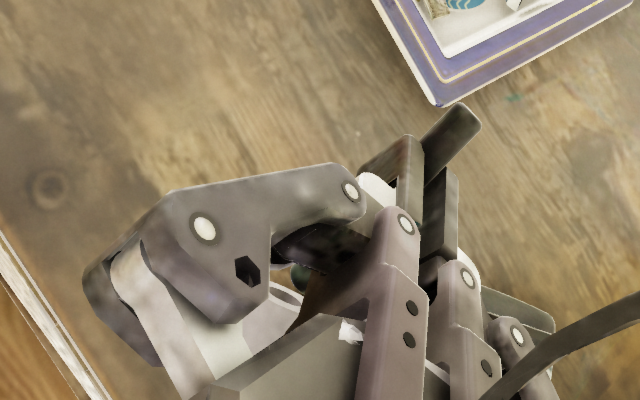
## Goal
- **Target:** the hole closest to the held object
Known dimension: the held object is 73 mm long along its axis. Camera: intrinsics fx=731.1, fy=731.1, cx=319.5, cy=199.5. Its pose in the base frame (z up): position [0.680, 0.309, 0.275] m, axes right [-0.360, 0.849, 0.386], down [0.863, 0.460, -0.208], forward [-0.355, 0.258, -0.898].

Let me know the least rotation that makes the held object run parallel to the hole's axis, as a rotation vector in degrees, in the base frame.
[7, -17, 13]

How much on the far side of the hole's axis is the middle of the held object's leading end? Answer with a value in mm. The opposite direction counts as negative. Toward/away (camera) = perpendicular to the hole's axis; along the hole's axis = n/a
-2.5

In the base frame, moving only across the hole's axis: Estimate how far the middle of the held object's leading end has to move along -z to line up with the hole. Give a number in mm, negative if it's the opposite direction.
2.8

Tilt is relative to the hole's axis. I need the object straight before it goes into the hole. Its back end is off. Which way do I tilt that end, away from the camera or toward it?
Away from the camera.

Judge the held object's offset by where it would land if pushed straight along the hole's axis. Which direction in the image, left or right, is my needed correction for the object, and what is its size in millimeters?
Left, 2.5 mm

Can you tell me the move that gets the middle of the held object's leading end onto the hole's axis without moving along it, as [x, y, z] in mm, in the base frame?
[-1.1, -1.7, -2.8]

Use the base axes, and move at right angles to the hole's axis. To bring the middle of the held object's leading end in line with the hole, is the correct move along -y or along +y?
-y

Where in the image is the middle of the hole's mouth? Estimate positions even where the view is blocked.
[284, 296]

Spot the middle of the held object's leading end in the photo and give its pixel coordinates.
[299, 283]

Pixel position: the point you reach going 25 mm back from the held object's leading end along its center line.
[355, 228]

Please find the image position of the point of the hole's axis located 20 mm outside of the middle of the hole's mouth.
[311, 238]

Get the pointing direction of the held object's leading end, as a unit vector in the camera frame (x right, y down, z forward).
[-0.67, 0.69, 0.27]

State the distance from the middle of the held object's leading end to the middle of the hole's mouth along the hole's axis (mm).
6.0

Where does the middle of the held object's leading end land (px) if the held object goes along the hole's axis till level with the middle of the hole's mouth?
[290, 301]

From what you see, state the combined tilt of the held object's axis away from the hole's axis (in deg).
22.5
